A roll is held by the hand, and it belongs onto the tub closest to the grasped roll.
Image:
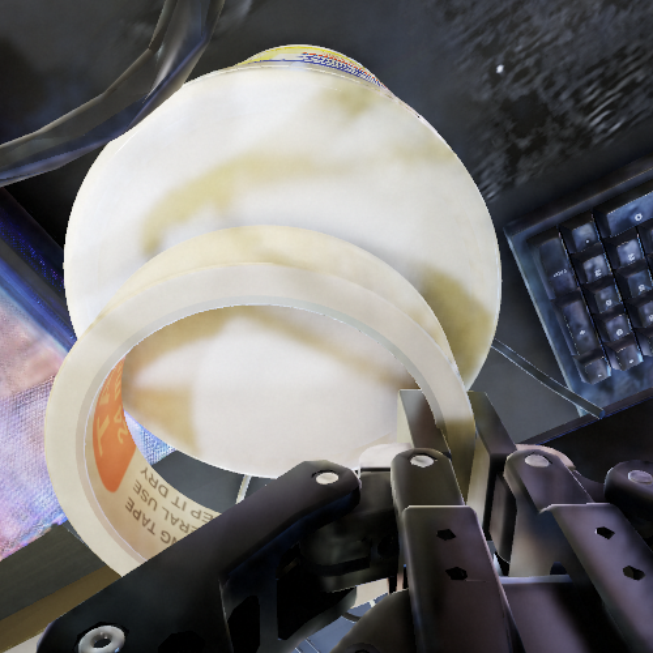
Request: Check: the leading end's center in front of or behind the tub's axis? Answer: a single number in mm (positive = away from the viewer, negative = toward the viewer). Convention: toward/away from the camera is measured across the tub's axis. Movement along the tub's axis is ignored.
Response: 27

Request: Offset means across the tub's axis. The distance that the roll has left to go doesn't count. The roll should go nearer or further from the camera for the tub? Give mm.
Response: Nearer, 27 mm.

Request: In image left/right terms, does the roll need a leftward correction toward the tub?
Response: No
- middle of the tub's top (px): (290, 309)
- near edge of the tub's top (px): (316, 76)
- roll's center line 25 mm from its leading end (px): (269, 462)
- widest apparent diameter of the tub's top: 440 px
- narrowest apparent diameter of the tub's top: 400 px
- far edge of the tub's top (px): (271, 481)
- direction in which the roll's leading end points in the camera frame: [-0.08, -0.48, 0.88]
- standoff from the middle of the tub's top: 2 mm
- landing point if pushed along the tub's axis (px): (277, 402)
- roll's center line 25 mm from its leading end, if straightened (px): (270, 462)
